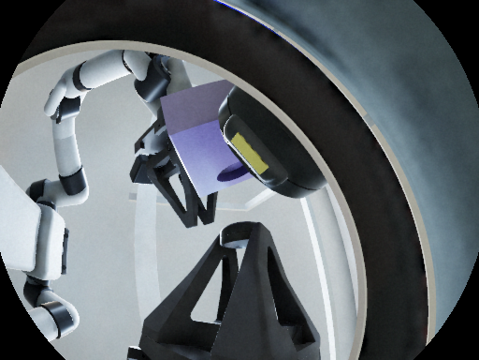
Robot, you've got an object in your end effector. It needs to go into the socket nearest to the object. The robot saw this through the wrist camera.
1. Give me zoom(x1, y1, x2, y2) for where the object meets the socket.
zoom(140, 120, 300, 280)
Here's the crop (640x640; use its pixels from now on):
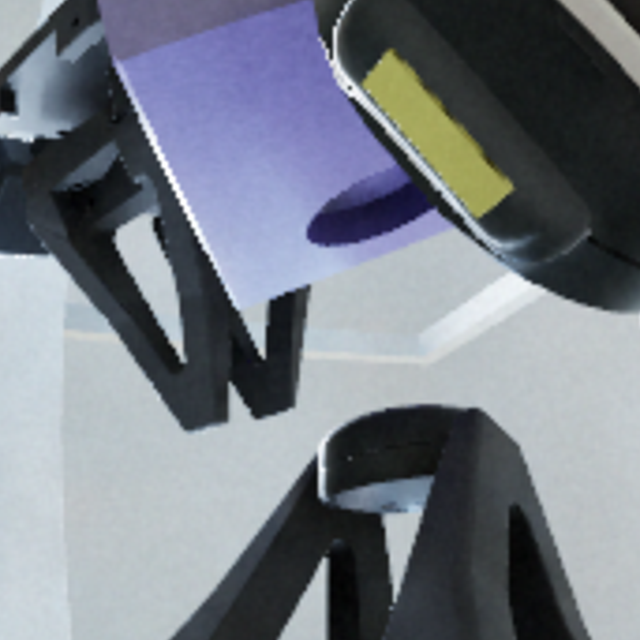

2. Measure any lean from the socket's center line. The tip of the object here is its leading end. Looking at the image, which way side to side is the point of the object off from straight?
Right

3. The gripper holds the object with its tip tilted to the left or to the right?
The tip is tilted to the right.

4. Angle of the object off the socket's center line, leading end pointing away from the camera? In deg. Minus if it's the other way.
+16.1

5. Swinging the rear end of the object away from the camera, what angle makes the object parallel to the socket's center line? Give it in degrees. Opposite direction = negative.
+16.1

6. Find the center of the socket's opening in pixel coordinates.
[389, 203]

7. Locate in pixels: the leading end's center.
[405, 423]

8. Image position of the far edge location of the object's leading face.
[412, 442]

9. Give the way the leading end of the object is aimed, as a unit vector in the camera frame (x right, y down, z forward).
[-0.12, -0.84, 0.53]

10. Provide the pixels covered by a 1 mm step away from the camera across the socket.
1.9

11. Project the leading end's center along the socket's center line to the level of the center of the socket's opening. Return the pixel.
[322, 231]

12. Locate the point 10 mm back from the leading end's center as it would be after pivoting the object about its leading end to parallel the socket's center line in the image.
[429, 478]
